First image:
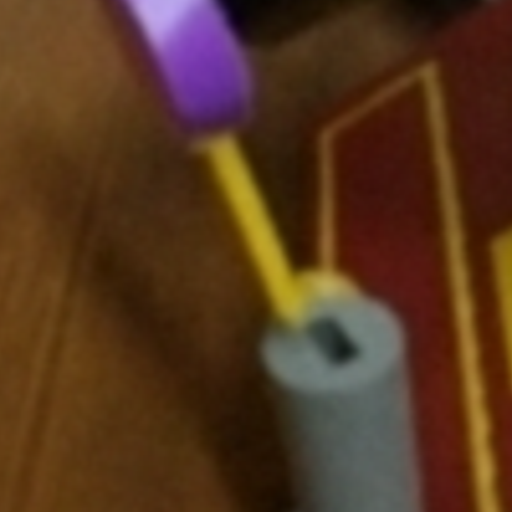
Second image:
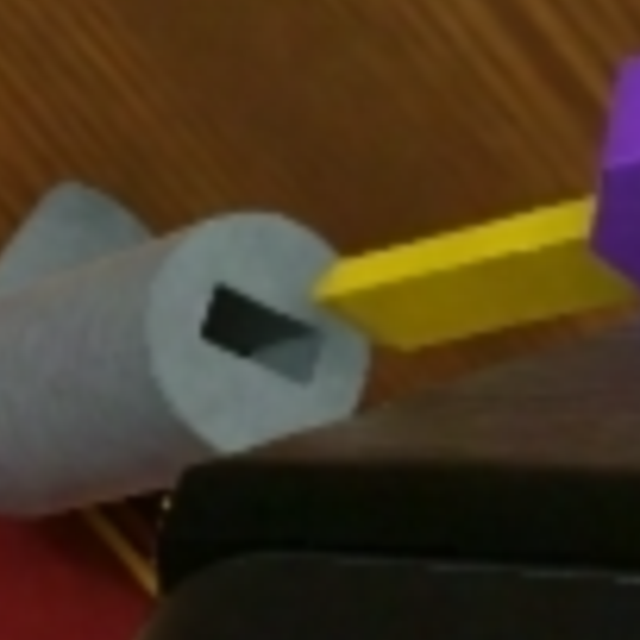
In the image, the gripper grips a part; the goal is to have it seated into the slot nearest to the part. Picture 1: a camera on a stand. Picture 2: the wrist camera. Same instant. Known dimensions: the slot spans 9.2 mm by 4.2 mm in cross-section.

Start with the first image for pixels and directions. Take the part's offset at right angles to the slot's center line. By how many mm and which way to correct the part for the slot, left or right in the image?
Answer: 4.4 mm right
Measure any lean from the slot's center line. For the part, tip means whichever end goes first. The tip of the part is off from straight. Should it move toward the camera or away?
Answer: away
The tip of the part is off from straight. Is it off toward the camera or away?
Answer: toward
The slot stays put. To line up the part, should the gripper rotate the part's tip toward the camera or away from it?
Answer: Rotate the tip 10° away from the camera.
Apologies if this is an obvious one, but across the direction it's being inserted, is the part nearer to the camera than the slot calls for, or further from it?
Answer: further
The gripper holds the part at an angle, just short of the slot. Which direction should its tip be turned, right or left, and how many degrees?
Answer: Left, 10 degrees
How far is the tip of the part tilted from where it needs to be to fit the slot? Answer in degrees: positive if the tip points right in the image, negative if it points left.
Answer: +10°
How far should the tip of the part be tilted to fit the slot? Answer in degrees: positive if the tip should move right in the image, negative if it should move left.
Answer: -10°
